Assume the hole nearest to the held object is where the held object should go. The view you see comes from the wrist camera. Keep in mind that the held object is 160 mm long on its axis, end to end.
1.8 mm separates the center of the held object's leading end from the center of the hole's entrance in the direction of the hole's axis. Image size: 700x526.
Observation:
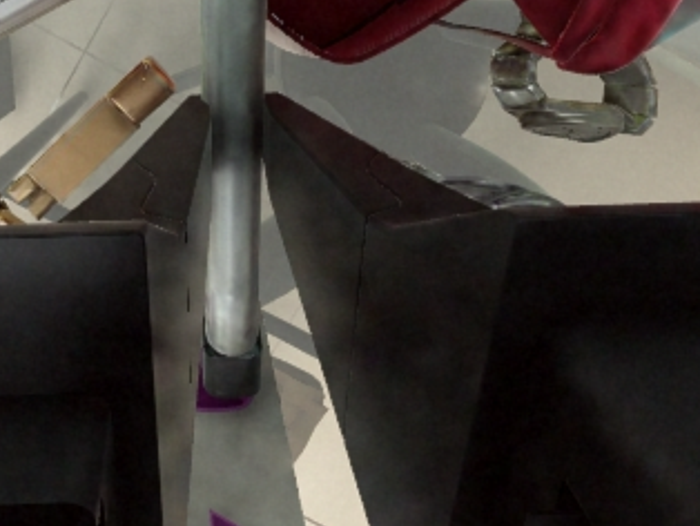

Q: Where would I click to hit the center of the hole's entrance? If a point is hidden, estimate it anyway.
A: (217, 376)

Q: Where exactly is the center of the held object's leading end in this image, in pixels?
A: (231, 373)

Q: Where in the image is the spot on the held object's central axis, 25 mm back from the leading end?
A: (231, 298)

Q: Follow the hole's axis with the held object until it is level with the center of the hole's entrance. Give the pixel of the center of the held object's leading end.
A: (231, 378)

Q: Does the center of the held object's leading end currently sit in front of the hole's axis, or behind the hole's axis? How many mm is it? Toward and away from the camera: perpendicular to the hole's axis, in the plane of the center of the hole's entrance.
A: 0 mm

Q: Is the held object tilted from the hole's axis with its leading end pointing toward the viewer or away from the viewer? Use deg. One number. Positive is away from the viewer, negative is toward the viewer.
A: -1

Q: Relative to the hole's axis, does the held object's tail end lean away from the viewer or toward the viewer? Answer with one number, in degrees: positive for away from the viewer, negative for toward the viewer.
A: 1

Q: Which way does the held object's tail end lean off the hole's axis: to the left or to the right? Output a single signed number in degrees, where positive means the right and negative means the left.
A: 1

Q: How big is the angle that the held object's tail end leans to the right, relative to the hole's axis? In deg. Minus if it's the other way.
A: 1
